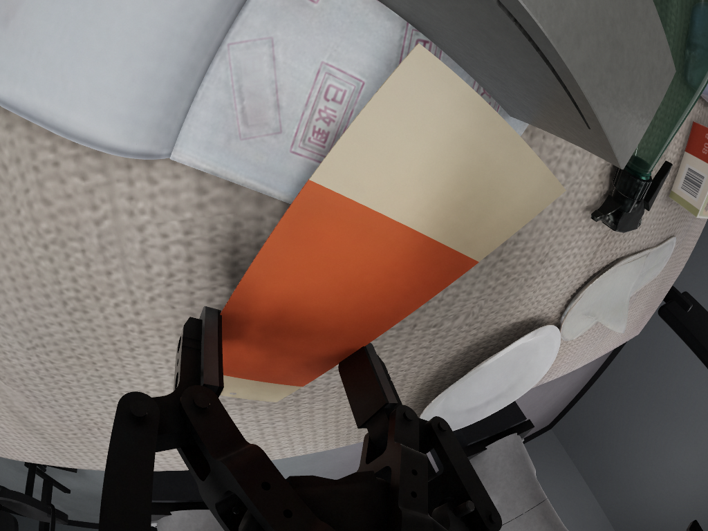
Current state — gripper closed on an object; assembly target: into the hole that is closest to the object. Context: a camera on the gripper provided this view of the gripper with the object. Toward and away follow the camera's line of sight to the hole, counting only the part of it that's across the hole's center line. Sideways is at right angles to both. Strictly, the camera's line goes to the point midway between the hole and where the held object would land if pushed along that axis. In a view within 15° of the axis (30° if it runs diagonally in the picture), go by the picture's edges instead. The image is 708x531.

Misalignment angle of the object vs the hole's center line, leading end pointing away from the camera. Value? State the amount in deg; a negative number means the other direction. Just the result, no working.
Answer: -13
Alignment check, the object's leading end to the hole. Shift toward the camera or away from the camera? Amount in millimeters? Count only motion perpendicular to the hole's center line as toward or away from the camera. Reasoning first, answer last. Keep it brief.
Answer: Leading end at (515, 131), hole at (545, 59)
Gap along the axis ≈ 24.6 mm
Pushed straight in, it lands at (561, 60)
Its miss has a component of 9.1 px toward the camera
Scale that way ≈ 1.51 px/mm
Offset = 9.1 / 1.51 = 6.0 mm
Final answer: Away, 6.0 mm
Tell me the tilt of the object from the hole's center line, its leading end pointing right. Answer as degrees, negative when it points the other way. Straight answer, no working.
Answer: 11
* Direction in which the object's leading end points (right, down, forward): [0.58, -0.57, -0.59]
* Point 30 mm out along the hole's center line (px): (490, 142)
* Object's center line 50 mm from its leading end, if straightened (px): (403, 284)
